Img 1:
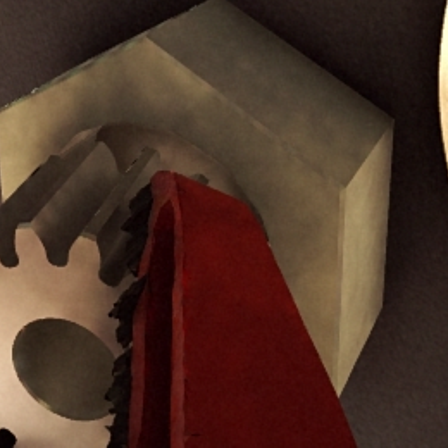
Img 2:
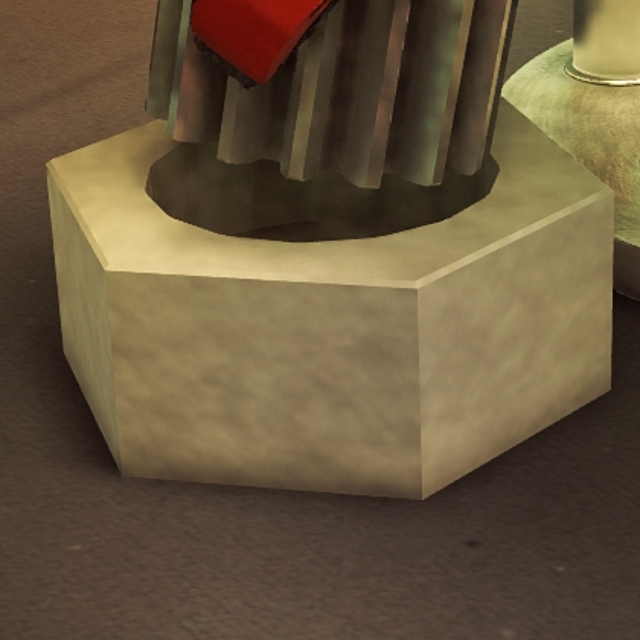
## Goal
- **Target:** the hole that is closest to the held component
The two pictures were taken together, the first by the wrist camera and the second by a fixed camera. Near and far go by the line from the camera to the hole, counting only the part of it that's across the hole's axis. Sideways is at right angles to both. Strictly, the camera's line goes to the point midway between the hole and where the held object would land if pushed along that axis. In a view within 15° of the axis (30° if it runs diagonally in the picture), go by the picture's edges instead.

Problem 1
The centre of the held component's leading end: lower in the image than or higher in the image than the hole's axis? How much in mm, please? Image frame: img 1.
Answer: higher, 0.3 mm
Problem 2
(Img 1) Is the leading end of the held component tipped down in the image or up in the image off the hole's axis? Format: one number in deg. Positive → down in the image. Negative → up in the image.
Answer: -9
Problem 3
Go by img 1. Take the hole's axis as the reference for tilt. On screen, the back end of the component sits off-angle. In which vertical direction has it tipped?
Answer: Down
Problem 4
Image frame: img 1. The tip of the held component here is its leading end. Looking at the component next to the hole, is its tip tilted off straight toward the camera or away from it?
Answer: Its tip is tilted off away from the camera.
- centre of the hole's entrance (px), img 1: [149, 247]
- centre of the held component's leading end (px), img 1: [130, 263]
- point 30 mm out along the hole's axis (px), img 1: [41, 355]
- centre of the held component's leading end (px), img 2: [317, 128]
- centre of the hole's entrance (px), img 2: [321, 173]
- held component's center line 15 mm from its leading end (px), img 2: [335, 9]
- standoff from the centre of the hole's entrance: 5.8 mm
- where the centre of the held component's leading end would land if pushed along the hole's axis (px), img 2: [319, 173]
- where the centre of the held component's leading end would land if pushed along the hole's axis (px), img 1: [148, 246]
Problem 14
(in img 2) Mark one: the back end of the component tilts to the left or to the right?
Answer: right
